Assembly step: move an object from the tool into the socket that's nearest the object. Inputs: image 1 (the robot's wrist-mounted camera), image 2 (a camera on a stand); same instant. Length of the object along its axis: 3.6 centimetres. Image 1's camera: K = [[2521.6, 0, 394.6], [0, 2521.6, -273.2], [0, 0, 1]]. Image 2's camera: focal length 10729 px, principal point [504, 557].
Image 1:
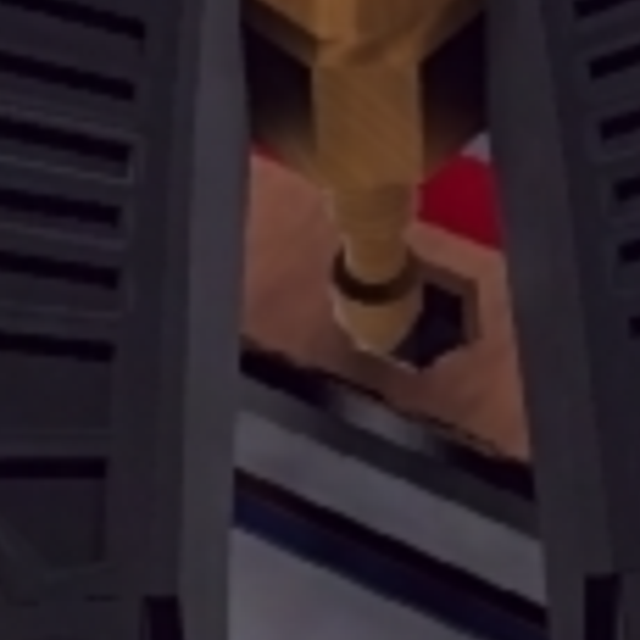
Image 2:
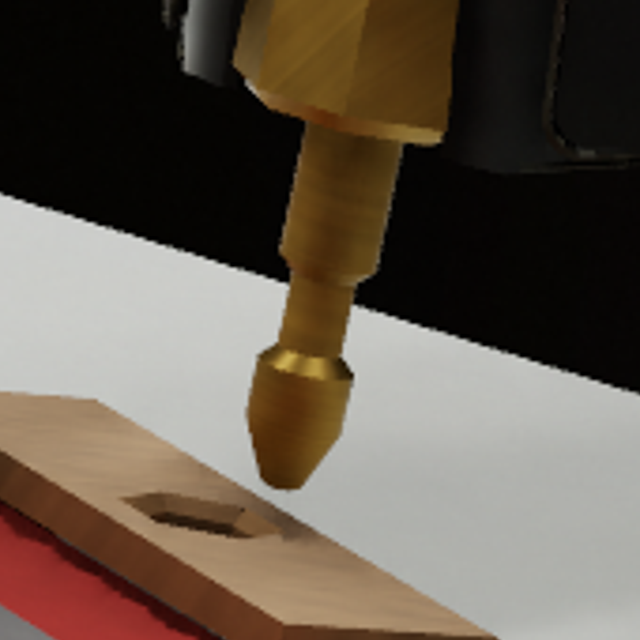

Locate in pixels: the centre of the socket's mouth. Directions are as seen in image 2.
[201, 515]
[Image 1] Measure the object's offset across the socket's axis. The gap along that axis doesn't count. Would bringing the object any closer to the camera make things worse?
Yes
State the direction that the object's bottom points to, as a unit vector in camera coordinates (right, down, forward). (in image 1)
[0.03, 0.78, 0.63]
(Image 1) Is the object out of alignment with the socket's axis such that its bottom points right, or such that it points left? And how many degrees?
Right, 1°
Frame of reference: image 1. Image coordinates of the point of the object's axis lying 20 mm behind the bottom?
[369, 145]
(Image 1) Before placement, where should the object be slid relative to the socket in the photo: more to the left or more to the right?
It should be slid more to the right.
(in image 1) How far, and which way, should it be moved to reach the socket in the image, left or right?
2.6 mm right
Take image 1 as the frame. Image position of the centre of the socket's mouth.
[416, 312]
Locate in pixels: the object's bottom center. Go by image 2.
[280, 486]
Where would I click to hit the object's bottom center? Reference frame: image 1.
[379, 341]
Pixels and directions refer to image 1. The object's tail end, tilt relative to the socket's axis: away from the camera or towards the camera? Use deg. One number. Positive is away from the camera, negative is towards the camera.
0
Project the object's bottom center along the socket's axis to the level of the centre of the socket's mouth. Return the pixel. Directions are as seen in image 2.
[272, 522]
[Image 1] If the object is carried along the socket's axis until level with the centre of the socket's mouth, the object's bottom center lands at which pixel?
[380, 361]
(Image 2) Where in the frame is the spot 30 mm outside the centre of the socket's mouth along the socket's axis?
[299, 36]
